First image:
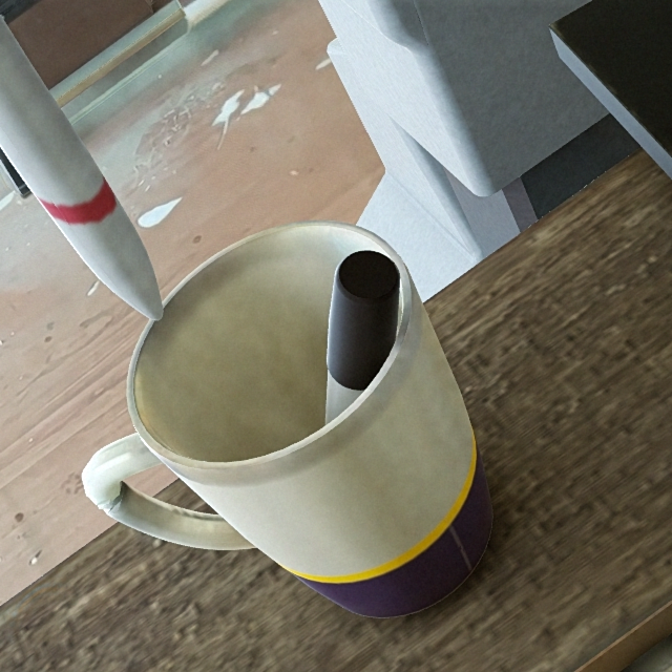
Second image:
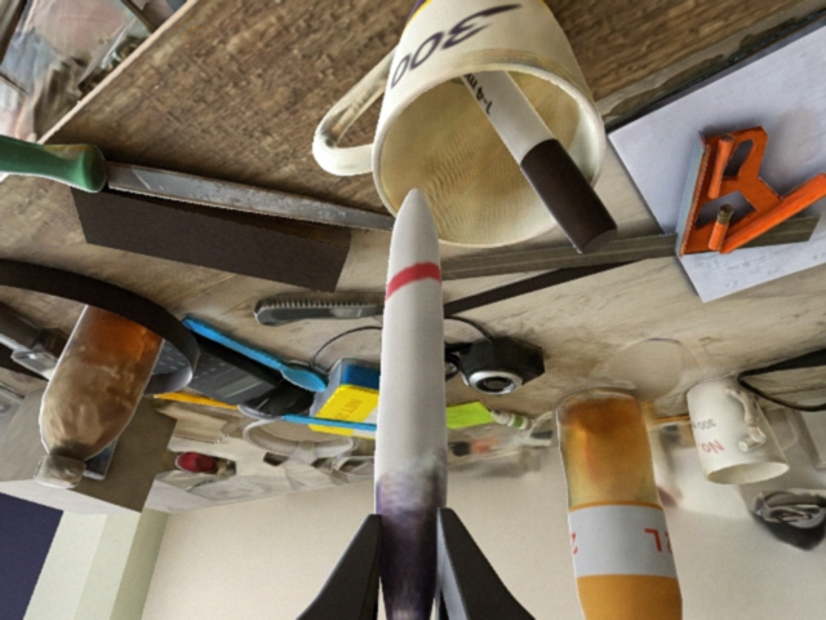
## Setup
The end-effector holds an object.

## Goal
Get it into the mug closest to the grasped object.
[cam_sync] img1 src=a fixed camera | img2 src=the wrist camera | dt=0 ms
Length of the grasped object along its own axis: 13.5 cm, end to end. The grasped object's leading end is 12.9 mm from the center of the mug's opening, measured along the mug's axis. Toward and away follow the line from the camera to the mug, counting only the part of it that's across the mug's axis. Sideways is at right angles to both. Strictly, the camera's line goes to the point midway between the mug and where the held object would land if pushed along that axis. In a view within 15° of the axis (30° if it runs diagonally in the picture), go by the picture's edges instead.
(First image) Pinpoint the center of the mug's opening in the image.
x=264, y=338

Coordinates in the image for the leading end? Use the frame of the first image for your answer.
x=159, y=319

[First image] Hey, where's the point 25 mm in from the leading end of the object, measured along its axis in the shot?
x=115, y=253

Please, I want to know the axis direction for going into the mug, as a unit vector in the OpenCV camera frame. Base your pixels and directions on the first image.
[0.38, 0.61, 0.70]

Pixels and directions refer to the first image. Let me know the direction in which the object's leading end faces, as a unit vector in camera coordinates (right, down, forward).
[0.37, 0.67, 0.64]

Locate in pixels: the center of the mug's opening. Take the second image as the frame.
x=485, y=171

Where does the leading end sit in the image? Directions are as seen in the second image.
x=415, y=189

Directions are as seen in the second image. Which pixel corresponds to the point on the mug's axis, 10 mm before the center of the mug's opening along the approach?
x=486, y=190

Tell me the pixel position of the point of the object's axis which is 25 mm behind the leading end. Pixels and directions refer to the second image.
x=414, y=238

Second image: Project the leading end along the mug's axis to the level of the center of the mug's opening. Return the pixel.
x=415, y=165

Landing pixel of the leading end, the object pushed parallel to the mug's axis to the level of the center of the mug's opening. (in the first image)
x=181, y=348

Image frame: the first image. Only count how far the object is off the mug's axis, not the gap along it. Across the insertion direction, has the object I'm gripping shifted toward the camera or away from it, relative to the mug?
It has shifted away from the camera.

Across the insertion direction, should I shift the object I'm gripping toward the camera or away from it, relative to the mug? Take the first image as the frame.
I should shift it toward the camera.

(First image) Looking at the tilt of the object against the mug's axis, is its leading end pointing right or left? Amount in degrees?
3 deg left

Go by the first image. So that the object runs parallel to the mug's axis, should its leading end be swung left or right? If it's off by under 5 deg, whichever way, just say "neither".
neither

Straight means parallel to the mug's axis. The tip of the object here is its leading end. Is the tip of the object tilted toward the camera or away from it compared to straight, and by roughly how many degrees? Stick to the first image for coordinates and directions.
Toward the camera, 4°

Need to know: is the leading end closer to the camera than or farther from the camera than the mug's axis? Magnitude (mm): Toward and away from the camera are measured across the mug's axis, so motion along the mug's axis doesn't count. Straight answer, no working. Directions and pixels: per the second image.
5 mm closer
